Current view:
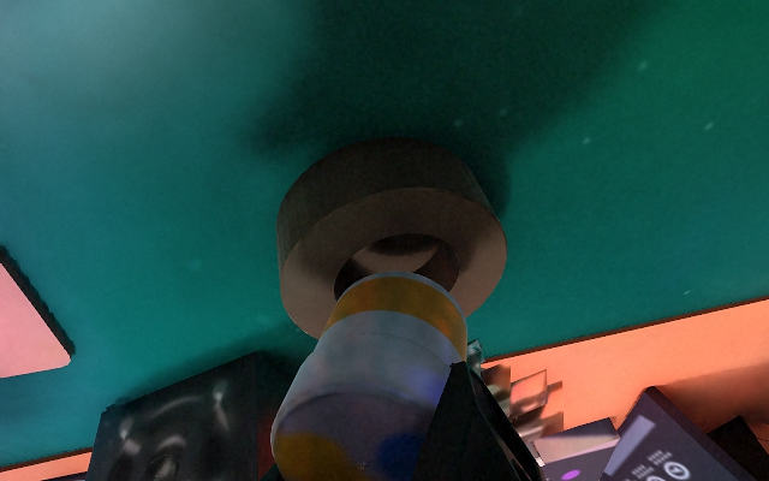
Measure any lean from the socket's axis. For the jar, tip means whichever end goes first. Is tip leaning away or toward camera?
away

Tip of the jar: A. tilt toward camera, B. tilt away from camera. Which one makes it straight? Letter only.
A

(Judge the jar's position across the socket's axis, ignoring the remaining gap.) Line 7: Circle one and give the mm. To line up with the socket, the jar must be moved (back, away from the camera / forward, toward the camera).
Back, away from the camera, 1.8 mm

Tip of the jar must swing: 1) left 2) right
1

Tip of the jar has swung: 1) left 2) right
2

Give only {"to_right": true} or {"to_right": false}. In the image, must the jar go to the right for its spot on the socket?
{"to_right": true}

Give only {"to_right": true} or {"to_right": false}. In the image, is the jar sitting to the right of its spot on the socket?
{"to_right": false}
